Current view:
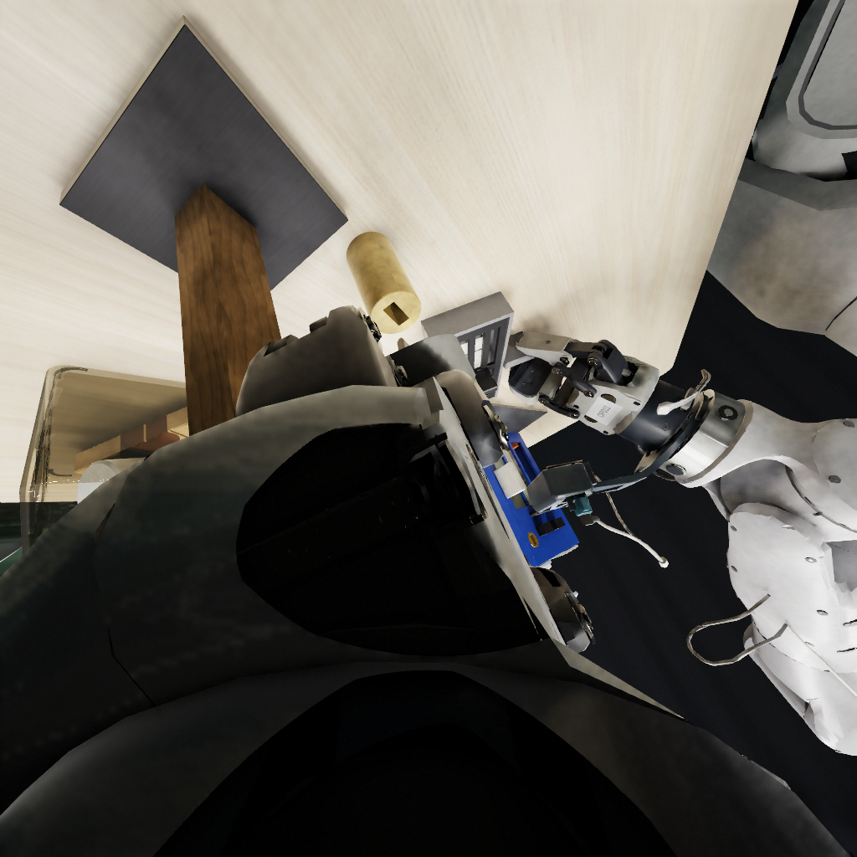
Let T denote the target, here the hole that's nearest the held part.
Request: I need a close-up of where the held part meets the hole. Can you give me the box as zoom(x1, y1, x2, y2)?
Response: zoom(340, 260, 440, 360)
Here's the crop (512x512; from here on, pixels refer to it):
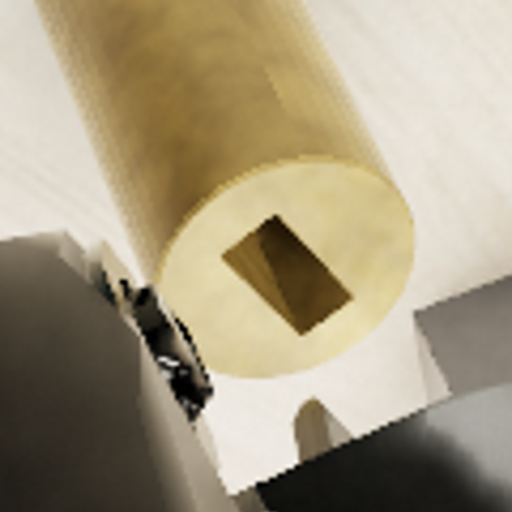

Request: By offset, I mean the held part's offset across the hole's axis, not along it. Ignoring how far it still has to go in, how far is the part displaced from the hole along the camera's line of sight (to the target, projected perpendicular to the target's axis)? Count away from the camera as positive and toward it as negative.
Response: +3.6 mm

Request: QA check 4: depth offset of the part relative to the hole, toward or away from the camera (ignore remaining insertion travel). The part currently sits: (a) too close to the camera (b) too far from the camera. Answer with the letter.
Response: b

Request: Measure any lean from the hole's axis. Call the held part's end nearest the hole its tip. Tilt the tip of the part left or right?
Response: Left

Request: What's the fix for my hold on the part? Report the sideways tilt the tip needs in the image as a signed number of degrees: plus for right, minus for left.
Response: -8.5°
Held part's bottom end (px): [332, 423]
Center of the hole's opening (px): [289, 277]
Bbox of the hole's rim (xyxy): [218, 212, 355, 337]
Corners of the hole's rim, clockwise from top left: [218, 256], [276, 212], [355, 298], [301, 337]
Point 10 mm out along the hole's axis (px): [319, 345]
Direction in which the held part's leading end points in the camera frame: [-0.20, -0.86, 0.47]
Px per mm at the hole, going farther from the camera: 6.9
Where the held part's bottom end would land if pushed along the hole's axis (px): [282, 308]
